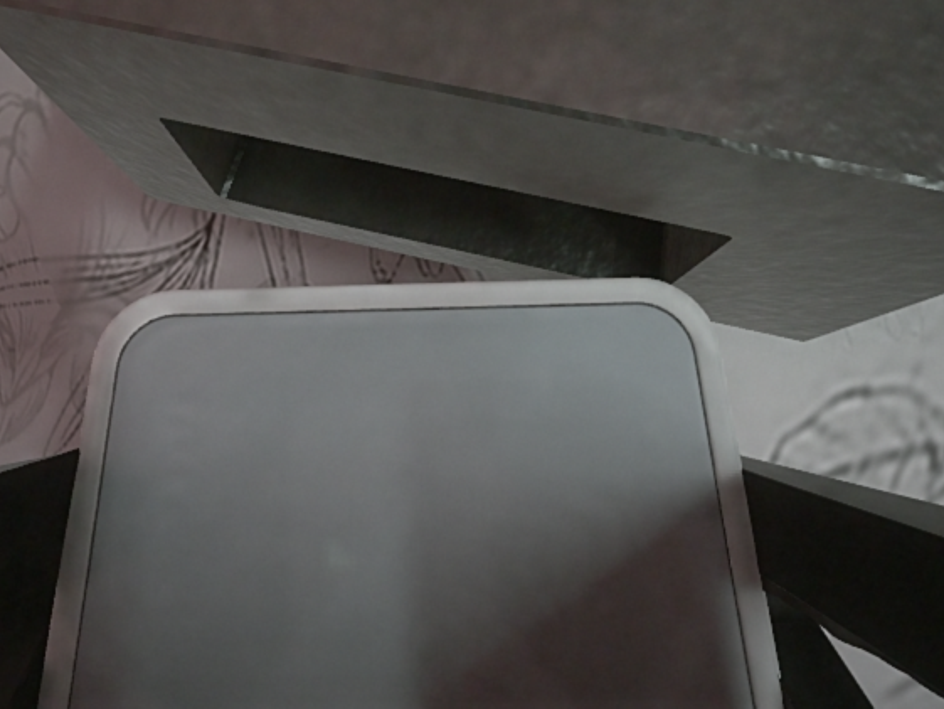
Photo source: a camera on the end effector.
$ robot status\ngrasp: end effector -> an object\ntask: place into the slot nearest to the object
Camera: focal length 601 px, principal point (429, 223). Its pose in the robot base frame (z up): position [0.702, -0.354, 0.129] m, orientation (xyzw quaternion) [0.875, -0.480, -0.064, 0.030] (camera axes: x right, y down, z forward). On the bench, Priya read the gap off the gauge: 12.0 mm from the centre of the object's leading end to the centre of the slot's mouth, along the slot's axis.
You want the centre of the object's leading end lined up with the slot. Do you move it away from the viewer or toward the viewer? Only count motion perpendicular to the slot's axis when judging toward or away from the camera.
toward
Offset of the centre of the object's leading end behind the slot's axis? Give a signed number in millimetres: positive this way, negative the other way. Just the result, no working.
+1.6
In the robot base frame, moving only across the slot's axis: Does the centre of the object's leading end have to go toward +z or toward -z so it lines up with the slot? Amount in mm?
+z, 1.3 mm
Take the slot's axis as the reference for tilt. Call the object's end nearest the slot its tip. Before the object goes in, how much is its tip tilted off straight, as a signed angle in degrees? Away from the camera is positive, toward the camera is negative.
-2°
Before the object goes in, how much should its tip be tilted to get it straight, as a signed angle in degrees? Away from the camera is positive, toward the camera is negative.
+2°
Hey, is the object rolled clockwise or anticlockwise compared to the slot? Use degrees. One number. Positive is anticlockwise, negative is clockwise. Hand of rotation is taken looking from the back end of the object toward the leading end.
+1
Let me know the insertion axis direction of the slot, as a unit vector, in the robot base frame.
[0.82, 0.30, -0.49]
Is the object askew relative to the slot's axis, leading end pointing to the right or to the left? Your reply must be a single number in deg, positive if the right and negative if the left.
-15
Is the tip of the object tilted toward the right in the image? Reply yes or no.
no
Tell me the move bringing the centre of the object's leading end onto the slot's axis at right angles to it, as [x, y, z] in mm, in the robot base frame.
[0.8, -0.1, 1.3]
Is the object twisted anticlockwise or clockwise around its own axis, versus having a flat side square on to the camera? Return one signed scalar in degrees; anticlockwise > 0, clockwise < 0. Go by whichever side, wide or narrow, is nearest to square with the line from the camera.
+2
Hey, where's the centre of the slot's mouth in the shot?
(433, 214)
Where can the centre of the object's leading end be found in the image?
(408, 302)
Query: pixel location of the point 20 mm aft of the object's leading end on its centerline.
(411, 473)
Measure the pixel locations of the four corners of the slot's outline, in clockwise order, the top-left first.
(157, 116), (734, 236), (659, 294), (218, 198)
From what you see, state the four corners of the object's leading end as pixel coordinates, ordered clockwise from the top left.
(129, 289), (679, 274), (622, 313), (202, 324)
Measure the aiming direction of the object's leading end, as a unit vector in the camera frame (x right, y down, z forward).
[-0.02, -0.94, 0.34]
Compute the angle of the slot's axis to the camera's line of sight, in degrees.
67 degrees
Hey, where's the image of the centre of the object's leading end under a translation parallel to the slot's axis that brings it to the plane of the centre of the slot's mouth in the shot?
(429, 218)
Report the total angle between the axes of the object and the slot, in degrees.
15 degrees
